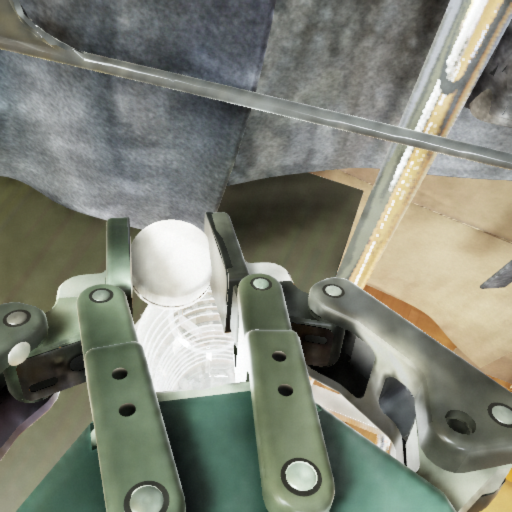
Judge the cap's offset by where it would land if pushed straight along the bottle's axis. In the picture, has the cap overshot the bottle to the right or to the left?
It has overshot to the left.
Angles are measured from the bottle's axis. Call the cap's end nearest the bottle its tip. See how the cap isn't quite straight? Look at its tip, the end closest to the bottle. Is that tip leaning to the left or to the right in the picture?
Left
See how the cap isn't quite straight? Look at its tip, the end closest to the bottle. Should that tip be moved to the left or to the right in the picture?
Right
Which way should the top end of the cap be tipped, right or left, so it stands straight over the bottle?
It should be tipped left.
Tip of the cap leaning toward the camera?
No
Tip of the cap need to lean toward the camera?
Yes
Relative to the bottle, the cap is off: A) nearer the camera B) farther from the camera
B
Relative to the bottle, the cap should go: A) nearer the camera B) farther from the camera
A
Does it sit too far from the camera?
Yes.
